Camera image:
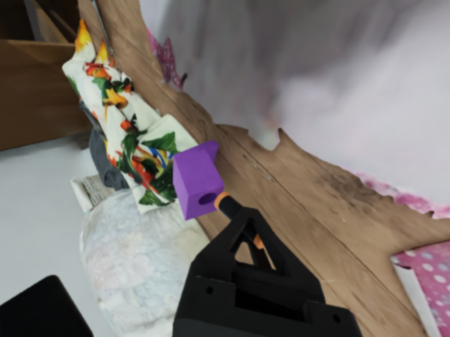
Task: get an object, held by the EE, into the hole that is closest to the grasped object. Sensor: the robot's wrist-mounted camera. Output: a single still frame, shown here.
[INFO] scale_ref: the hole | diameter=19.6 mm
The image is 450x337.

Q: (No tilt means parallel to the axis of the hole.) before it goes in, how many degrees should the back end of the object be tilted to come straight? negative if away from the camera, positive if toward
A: -8°

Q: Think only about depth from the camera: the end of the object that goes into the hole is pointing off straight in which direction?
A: Away from the camera

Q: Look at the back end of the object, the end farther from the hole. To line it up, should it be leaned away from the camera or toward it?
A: Away

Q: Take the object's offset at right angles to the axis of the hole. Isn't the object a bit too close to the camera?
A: No

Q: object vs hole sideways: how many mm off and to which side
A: 12.0 mm, right

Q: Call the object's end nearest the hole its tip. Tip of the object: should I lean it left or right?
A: Right.
